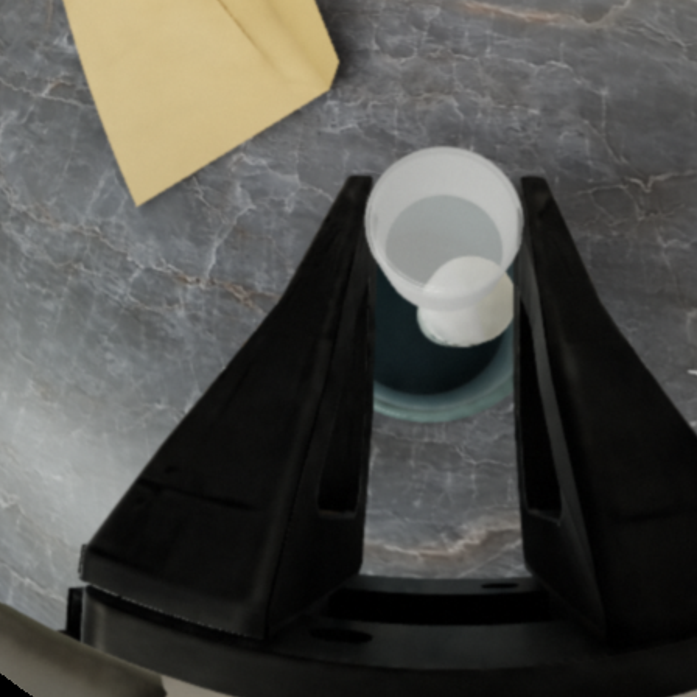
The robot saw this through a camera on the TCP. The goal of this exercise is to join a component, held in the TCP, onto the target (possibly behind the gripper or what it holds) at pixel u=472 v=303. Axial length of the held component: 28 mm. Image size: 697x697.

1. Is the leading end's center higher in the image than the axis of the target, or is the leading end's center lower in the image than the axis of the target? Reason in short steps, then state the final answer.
Leading end at [444, 250], target at [472, 303]
Gap along the axis ≈ 27.0 mm
Pushed straight on, it lands at [436, 269]
Its miss has a component of 33.6 px up in the image
Scale that way ≈ 3.88 px/mm
Offset = 33.6 / 3.88 = 8.7 mm
So: higher
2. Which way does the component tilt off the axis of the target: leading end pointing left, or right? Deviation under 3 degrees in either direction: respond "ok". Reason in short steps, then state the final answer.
Leading end at [444, 250]
20 mm back along its center line: [444, 228]
If it were straight, that would be at [451, 229]
The difference has a component of 7.7 px left
At about 5.9 px/mm, that's 7.7 / 5.9 = 1.3 mm
Its rear end leans asin(1.3 / 20) = 4° that way, so its leading end points right
So: right
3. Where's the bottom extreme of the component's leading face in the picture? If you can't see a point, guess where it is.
[442, 311]
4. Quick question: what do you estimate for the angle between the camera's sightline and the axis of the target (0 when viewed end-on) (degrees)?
8 degrees
